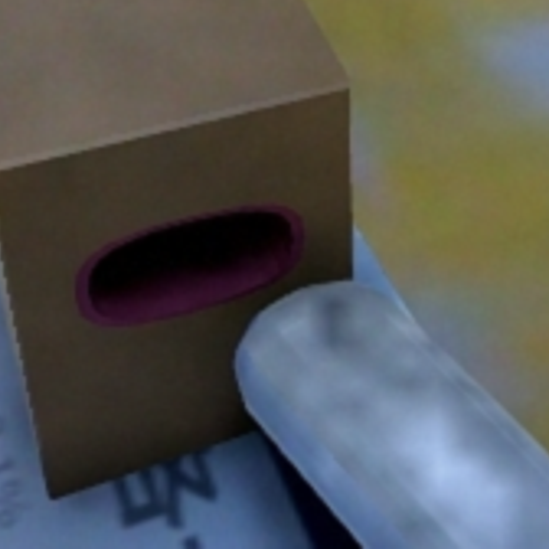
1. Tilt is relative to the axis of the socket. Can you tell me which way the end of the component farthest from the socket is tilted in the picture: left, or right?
Right
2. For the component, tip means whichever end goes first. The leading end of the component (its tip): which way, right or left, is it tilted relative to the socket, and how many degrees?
Left, 13°
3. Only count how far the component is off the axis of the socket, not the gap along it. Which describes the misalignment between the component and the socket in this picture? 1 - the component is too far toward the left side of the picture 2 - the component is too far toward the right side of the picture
2
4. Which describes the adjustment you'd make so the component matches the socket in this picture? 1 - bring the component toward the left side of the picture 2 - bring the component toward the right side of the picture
1
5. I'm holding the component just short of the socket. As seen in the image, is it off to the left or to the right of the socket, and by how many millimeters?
To the right, 5.0 mm
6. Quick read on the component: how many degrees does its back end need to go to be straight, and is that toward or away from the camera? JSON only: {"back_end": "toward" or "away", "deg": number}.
{"back_end": "toward", "deg": 7}
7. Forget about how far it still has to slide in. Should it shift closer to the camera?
Yes
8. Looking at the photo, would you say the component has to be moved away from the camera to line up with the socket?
No
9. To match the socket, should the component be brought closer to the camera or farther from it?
Closer
